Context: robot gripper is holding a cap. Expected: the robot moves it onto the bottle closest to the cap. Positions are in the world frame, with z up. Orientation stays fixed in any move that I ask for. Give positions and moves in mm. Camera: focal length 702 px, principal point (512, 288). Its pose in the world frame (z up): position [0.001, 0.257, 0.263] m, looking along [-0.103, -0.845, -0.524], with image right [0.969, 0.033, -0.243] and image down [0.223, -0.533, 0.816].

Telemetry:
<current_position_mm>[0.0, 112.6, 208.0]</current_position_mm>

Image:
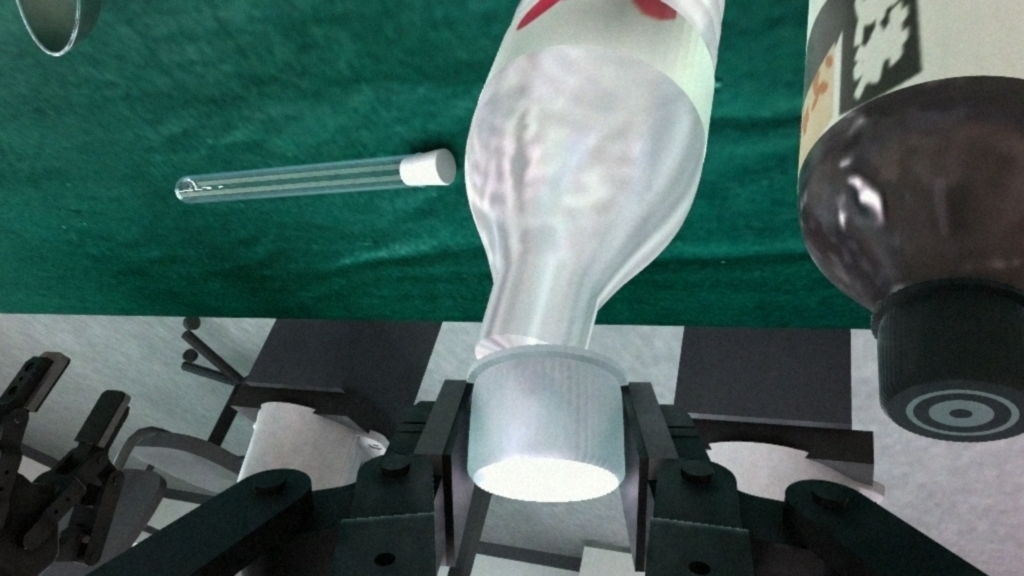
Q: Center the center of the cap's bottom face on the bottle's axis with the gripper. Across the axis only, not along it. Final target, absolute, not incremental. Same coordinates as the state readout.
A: [-5.8, 100.9, 208.0]
